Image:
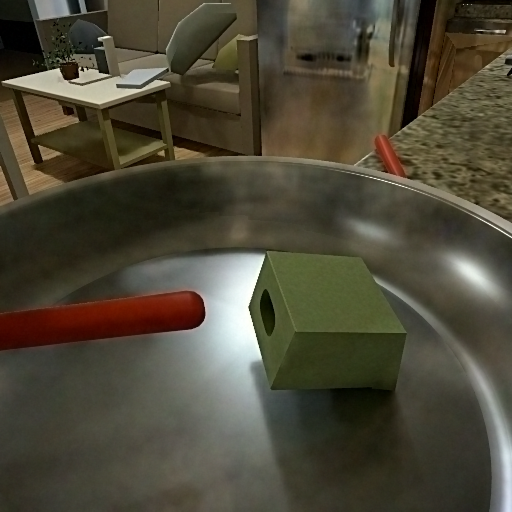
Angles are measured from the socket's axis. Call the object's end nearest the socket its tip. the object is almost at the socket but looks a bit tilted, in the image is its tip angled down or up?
its tip is angled up.

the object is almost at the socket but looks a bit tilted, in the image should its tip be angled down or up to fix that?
its tip should be angled down.

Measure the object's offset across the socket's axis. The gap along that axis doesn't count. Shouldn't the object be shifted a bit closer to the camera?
No

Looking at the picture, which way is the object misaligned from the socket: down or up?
Up

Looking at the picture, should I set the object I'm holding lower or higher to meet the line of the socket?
lower

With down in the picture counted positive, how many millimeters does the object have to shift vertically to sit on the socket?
1.1 mm

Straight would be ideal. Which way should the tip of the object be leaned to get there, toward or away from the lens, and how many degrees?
Away from the lens, 7°

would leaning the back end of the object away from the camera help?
no

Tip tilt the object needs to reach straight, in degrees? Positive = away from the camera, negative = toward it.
+7°
